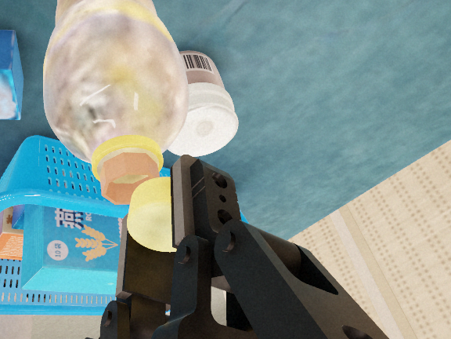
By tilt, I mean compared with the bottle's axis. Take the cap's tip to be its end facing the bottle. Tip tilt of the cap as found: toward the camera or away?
As found, the tip is tilted 11.1° away from the camera.
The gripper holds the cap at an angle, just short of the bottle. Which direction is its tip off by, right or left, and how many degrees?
Right, 13.5 degrees
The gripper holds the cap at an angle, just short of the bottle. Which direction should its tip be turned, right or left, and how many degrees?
Left, 13.5 degrees
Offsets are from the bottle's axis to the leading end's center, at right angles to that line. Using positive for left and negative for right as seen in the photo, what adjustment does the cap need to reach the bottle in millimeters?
+13.6 mm
